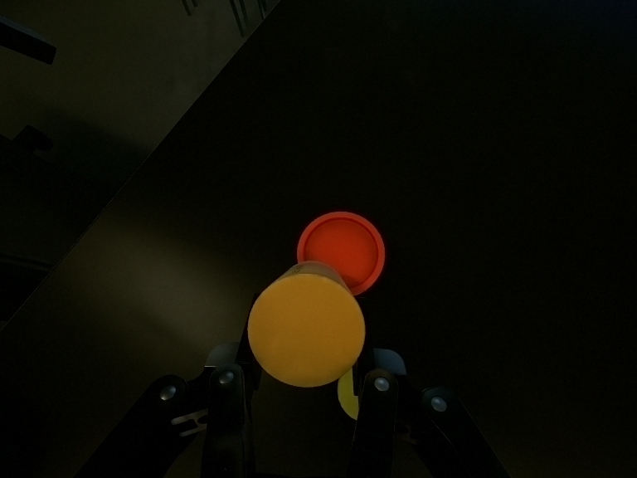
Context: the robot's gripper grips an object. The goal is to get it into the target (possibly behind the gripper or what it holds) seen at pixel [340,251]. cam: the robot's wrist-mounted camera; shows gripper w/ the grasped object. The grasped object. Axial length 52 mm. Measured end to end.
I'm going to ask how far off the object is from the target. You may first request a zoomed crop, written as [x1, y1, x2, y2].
[190, 160, 480, 450]
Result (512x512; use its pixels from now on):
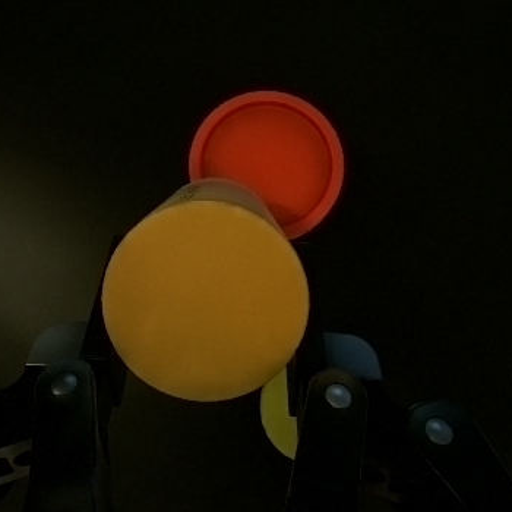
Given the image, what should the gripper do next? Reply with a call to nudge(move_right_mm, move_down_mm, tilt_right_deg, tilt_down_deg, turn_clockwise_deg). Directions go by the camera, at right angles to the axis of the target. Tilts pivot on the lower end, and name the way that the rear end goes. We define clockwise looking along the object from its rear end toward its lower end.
nudge(16.9, -26.1, -2, -24, 0)
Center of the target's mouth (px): [265, 162]
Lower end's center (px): [215, 235]
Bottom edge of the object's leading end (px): [215, 292]
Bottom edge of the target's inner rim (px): [267, 228]
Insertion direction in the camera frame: [0.06, 0.30, 0.95]
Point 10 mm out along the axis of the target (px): [266, 154]
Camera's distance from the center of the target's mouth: 18.2 cm
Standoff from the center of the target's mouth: 0.0081 m
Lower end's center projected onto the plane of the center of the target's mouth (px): [216, 238]
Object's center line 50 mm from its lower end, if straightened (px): [197, 206]
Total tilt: 24°
